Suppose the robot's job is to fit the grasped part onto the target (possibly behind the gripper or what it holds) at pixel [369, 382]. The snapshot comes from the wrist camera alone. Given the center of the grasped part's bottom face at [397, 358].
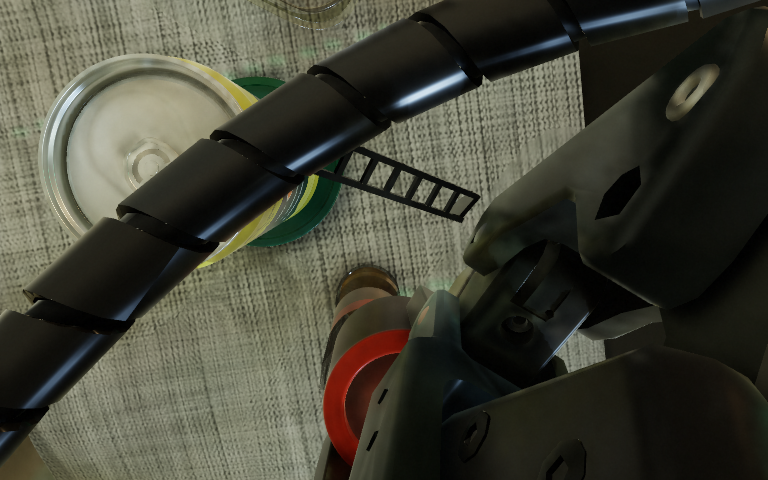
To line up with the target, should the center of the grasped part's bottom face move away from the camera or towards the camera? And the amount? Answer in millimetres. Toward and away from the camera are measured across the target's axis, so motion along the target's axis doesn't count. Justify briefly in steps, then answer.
Leading end at [397, 358], target at [369, 382]
Gap along the axis ≈ 12.6 mm
Pushed straight on, it lands at [395, 344]
Its miss has a component of 36.1 px towards the camera
Scale that way ≈ 2.93 px/mm
Offset = 36.1 / 2.93 = 12.3 mm
Answer: Away, 12.3 mm
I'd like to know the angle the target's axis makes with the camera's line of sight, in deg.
23 degrees
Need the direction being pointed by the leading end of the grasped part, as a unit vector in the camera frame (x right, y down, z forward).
[0.00, -0.07, 1.00]
